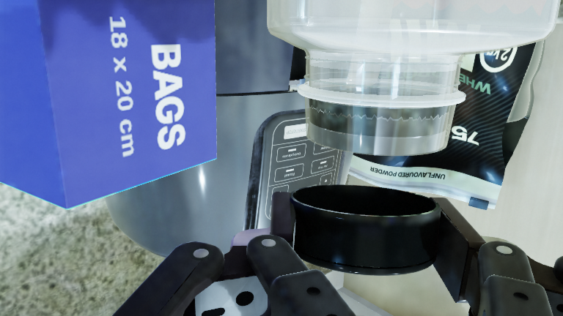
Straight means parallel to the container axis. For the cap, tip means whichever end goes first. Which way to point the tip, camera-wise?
Toward the camera.
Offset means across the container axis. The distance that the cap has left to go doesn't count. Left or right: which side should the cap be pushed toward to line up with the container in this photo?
right
